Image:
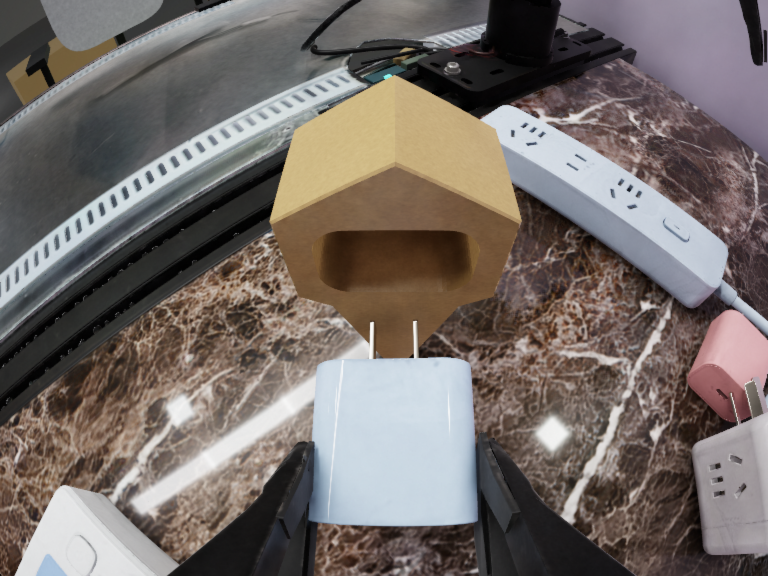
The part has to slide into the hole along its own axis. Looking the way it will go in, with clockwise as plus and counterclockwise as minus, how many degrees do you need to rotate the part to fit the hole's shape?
+3°
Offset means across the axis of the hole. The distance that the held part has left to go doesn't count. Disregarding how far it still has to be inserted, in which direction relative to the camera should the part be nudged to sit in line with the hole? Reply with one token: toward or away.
toward
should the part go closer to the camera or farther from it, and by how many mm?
closer to the camera, 20.6 mm
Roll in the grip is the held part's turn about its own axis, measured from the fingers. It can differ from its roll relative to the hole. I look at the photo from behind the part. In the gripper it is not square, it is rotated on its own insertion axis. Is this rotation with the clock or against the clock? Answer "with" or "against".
against
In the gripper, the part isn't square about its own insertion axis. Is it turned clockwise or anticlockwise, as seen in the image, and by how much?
anticlockwise, 4°
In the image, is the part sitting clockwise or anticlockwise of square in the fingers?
anticlockwise
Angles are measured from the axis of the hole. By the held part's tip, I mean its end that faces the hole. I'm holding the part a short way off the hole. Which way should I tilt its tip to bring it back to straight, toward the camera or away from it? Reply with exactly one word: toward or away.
away
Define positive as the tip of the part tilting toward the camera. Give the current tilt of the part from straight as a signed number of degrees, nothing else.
2
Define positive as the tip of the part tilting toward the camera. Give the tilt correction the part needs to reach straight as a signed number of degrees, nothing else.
-2
